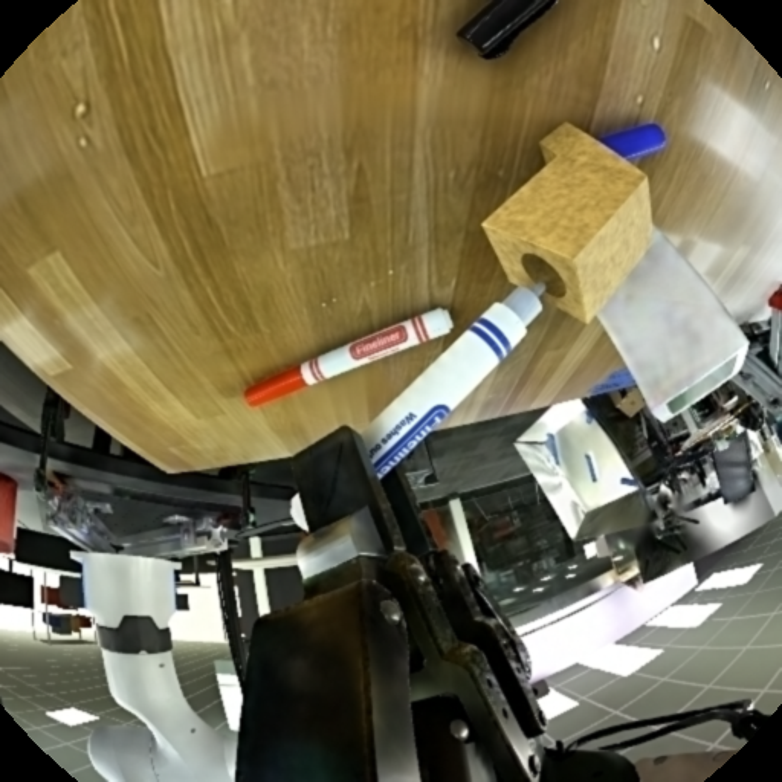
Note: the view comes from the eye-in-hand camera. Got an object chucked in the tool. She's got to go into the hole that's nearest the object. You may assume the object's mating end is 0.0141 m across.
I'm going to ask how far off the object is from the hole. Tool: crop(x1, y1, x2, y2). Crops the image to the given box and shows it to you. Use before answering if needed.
crop(370, 180, 590, 400)
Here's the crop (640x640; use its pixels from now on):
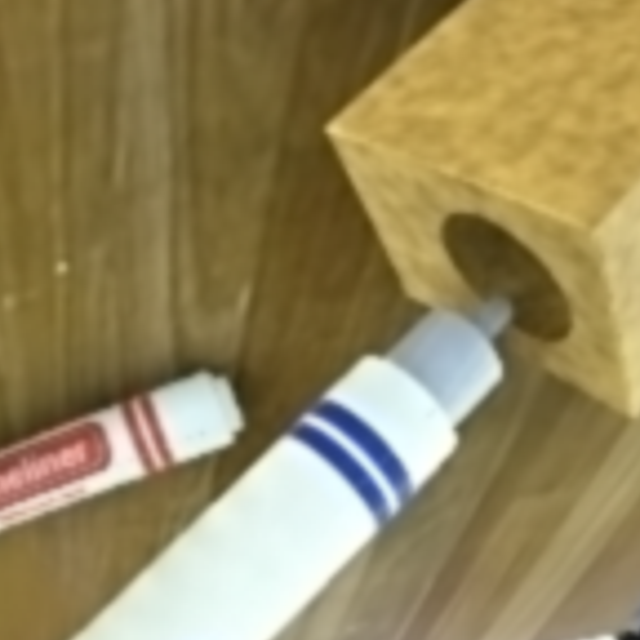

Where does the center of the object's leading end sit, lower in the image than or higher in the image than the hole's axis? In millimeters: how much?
lower, 2.0 mm

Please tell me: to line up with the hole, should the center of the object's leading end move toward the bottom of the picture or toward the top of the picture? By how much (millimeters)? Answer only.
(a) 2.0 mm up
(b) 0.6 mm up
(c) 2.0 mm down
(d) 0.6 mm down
a

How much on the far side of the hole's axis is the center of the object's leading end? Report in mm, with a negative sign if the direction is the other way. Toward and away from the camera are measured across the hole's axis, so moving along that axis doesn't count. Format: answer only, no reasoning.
0.1

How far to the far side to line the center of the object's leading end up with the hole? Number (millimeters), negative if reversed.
-0.1

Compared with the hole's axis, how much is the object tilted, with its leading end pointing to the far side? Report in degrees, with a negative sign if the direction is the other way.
4

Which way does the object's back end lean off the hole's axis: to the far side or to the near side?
near side

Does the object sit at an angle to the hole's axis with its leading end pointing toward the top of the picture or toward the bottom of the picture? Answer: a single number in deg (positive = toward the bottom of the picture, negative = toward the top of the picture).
0

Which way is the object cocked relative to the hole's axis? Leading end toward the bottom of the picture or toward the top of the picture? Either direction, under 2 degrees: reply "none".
none

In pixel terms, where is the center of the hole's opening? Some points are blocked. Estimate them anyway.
[505, 278]

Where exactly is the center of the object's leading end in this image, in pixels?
[506, 302]

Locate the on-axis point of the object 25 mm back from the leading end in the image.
[365, 448]

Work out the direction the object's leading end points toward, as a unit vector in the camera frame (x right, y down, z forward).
[0.71, -0.70, -0.04]

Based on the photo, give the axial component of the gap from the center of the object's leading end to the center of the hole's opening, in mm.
2.1 mm
